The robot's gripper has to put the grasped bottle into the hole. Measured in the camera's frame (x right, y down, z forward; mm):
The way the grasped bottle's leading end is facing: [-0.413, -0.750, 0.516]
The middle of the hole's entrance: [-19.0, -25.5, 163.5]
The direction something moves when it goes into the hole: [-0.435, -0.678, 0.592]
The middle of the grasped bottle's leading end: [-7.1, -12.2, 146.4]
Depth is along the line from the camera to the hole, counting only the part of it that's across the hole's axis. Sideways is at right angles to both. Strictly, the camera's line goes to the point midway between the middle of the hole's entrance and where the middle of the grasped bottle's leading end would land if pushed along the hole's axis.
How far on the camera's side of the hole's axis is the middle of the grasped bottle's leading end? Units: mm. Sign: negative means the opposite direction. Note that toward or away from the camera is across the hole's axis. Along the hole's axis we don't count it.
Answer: +3

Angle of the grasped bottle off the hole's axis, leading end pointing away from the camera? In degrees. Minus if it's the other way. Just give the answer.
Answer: -5

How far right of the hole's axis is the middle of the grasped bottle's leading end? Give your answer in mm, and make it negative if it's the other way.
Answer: +3

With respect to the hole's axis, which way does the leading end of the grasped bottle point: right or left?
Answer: right
